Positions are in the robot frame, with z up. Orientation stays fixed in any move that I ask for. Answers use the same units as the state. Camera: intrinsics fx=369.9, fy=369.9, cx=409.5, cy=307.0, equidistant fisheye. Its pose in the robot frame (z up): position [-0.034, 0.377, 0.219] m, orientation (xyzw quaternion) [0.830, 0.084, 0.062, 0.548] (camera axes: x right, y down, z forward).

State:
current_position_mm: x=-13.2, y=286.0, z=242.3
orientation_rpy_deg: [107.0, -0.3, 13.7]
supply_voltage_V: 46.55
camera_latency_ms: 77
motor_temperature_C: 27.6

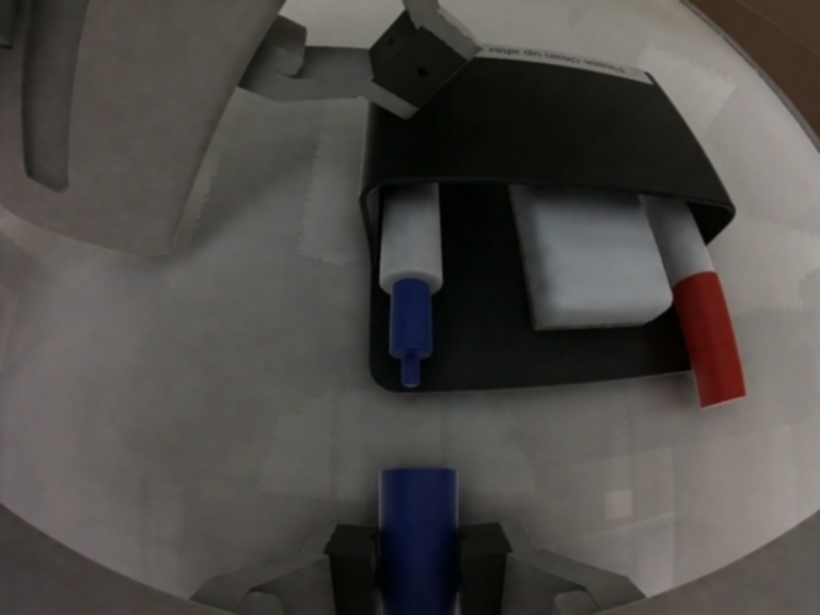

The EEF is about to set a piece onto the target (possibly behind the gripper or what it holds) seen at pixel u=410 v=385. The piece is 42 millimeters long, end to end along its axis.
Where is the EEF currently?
x=-13.2, y=286.0, z=242.3

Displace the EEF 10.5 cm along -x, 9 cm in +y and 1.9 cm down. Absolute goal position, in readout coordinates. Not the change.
x=-118.2, y=376.0, z=223.3
